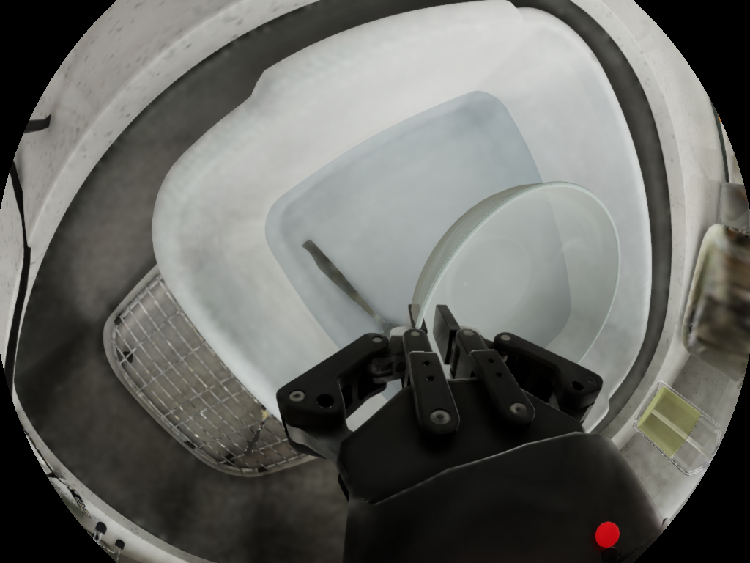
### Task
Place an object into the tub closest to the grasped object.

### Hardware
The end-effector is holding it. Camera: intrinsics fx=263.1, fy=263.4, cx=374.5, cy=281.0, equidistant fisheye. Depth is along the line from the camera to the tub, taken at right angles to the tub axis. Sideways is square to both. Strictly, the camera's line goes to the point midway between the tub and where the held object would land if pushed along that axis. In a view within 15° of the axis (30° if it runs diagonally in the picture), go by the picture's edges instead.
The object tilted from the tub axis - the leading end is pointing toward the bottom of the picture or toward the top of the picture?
up
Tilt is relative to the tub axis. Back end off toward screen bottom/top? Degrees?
Toward screen bottom, 7°
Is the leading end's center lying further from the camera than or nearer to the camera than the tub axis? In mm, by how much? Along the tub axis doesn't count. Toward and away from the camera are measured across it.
further, 2 mm
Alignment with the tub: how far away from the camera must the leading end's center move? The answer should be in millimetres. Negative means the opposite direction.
-2
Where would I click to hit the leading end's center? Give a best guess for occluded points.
[494, 283]
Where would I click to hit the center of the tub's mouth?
[471, 286]
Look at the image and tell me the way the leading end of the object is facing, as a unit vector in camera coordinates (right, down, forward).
[-0.14, -0.41, 0.90]
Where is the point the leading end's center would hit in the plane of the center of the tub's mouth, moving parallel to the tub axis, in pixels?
[479, 276]
